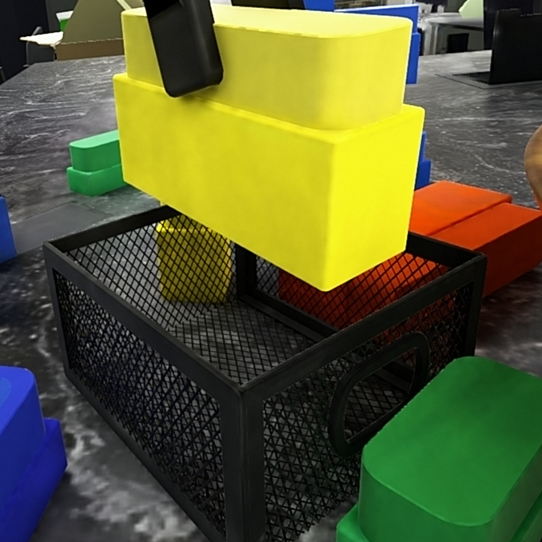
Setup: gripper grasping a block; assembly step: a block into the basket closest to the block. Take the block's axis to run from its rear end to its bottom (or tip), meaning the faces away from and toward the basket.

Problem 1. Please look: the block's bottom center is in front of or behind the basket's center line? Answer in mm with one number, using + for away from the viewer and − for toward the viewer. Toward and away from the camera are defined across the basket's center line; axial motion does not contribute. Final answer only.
-5.9

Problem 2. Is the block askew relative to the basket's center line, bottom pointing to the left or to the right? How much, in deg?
1° left

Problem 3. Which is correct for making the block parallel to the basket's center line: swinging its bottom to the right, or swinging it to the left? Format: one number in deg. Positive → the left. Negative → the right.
-1

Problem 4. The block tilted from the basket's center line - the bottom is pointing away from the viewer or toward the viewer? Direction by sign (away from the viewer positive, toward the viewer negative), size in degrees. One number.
5

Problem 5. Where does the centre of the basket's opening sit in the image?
(242,249)

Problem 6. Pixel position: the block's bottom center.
(241,209)

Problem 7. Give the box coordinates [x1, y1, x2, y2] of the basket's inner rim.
[47, 181, 480, 388]

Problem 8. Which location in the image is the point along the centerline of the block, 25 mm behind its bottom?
(241,132)

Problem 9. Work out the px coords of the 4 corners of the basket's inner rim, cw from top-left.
(47,242), (243,181), (480,256), (240,388)

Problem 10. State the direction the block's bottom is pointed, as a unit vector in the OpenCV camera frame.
[0.07, 0.89, 0.45]

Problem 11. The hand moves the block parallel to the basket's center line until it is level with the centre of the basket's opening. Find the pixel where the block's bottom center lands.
(243,256)

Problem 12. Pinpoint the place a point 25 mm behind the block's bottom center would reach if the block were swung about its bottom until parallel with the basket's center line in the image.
(239,130)

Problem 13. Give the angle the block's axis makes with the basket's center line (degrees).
5
